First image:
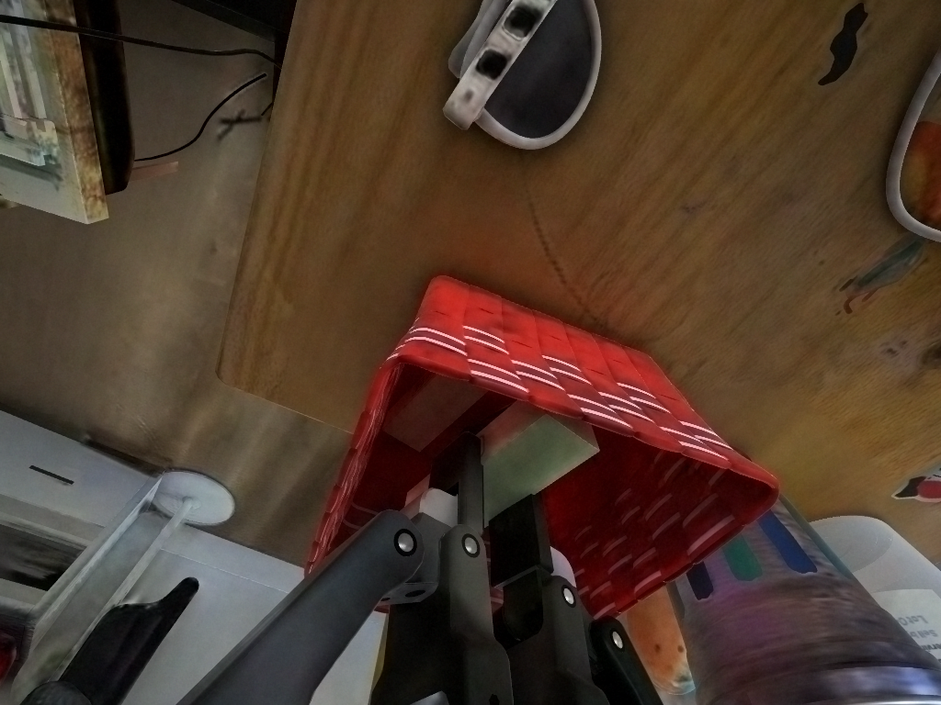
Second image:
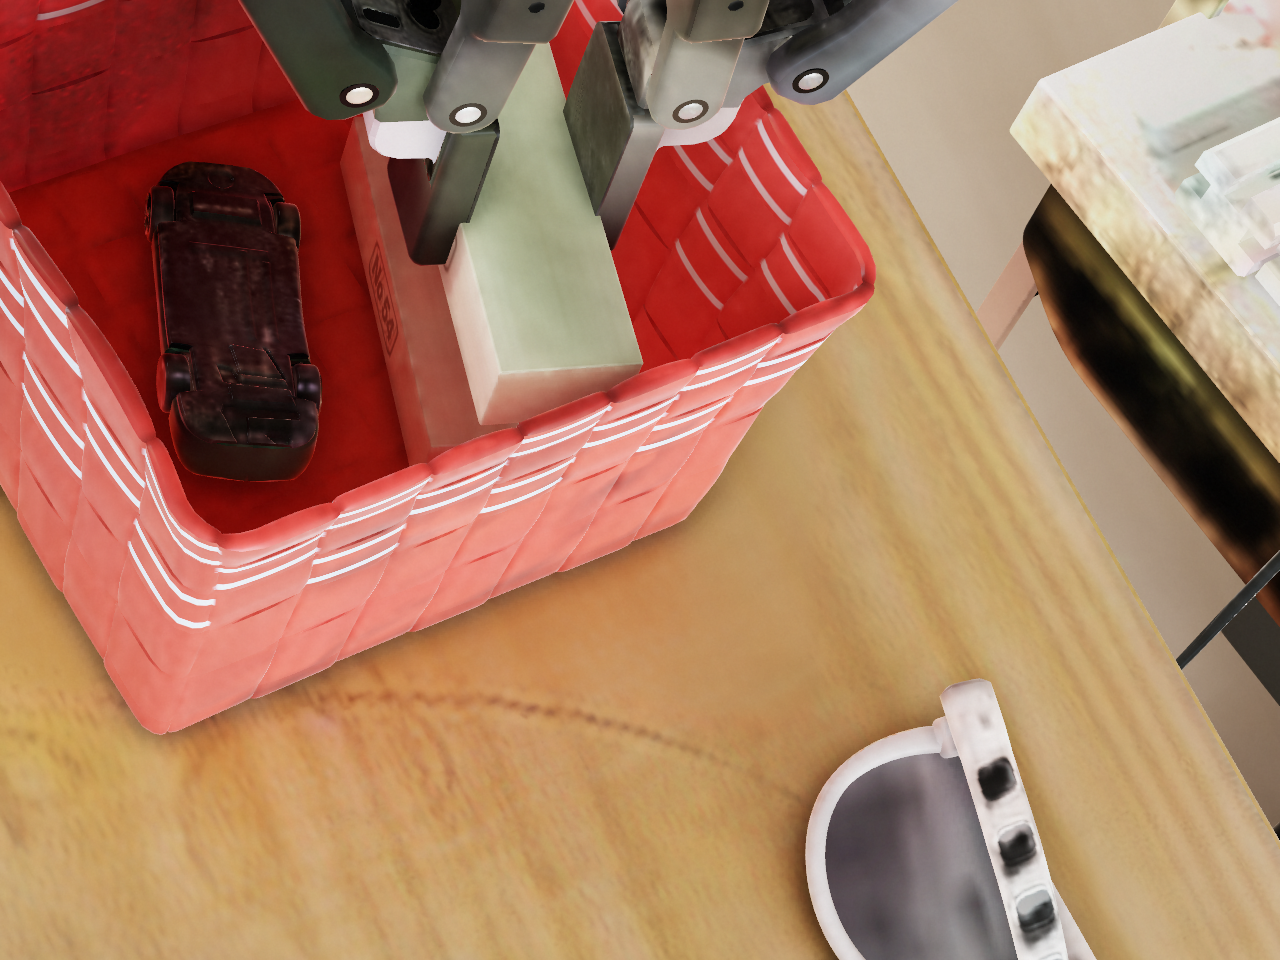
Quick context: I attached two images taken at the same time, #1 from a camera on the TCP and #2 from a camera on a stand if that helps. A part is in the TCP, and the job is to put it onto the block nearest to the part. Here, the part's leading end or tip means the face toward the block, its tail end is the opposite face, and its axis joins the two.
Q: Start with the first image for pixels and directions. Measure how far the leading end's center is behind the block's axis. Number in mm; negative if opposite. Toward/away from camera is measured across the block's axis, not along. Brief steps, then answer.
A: The first image: leading end at (490, 457), block at (443, 401)
The second image: leading end at (498, 231), block at (455, 273)
Let g be the gap along the axis, d the offset away from the first image's camera, and s the offset to the right in the first image
s ≈ 21.8 mm
In the first image it looks 18.4 mm out along the axis: 0.65 g + 0.76 d - 0.07 s = 18.4
In the second image it looks 4.2 mm across the axis (right is positive): -0.91 d - 0.41 s = 4.2
Solving: g = 47.5 mm, d = -14.4 mm
Final answer: -14.4
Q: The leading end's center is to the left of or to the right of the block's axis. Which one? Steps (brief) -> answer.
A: Leading end at (490, 457), block at (443, 401)
Gap along the axis ≈ 47.9 mm
Pushed straight on, it lands at (488, 381)
Its miss has a component of 44.4 px to the right
Scale that way ≈ 2.04 px/mm
Offset = 44.4 / 2.04 = 21.8 mm
Final answer: Right
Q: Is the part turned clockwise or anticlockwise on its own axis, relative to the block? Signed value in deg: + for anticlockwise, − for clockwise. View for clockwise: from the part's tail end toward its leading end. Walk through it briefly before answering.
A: Across its leading end, its midline runs from (465, 443) to (513, 472)
Matched to the block, that would run from (465, 442) to (513, 472)
So it's rolled about 1° anticlockwise
Final answer: 1
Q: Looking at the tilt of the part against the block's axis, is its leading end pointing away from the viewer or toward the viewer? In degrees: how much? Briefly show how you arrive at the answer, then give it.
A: If it were straight, the part would be seen about 48° from end-on
It's seen about 48° from end-on
Its tail end leans 48 - 48 = 0°
Final answer: 0°
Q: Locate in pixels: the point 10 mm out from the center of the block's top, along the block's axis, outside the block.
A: (441, 415)
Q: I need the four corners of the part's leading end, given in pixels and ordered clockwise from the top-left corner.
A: (406, 492), (539, 380), (589, 417), (453, 516)
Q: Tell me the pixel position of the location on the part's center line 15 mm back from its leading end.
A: (491, 491)
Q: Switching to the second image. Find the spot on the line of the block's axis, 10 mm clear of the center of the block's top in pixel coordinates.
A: (467, 241)
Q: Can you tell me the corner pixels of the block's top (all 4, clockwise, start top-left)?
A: (351, 114), (480, 111), (565, 440), (429, 448)
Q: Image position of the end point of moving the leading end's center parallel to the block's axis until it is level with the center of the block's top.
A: (437, 386)
